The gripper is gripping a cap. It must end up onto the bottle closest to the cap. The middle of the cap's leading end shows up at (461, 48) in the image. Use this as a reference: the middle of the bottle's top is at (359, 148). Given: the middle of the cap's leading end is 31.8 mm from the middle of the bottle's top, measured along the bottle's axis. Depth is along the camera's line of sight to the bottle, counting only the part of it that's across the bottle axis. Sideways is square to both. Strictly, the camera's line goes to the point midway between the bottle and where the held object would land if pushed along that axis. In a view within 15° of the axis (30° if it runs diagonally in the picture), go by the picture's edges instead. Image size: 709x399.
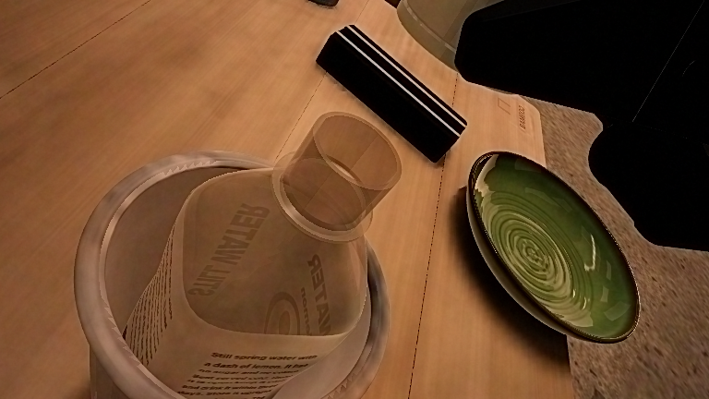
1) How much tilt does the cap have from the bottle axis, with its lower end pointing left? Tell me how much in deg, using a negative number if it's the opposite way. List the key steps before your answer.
Lower end at (461, 48)
10 mm back along its center line: (489, 5)
If it were straight, that would be at (492, 9)
The difference has a component of 4.7 px left
At about 4.97 px/mm, that's 4.7 / 4.97 = 0.9 mm
Its upper end leans asin(0.9 / 10) = 5° that way, so its lower end points right
Final answer: -5
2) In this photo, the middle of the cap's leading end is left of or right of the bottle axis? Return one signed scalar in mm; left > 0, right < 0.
-3.9
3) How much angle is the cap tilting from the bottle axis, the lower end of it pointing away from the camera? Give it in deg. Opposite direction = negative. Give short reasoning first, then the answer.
If it were straight, the cap would be seen about 70° from end-on
It's seen about 75° from end-on
Its upper end leans 75 - 70 = 5° away from the camera, so its lower end points towards the camera
Final answer: -5
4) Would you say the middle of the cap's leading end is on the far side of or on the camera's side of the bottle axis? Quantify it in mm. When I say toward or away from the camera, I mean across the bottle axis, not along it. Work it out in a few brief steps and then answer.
Lower end at (461, 48), bottle at (359, 148)
Gap along the axis ≈ 31.8 mm
Pushed straight on, it lands at (382, 145)
Its miss has a component of 17.0 px away from the camera
Scale that way ≈ 2.27 px/mm
Offset = 17.0 / 2.27 = 7.5 mm
Final answer: 7.5 mm to the far side
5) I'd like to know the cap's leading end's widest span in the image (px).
153
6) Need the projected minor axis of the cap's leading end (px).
42
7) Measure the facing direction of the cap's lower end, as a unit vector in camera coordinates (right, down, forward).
[-0.45, 0.68, 0.58]
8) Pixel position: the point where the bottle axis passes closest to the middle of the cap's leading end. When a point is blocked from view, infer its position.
(438, 46)
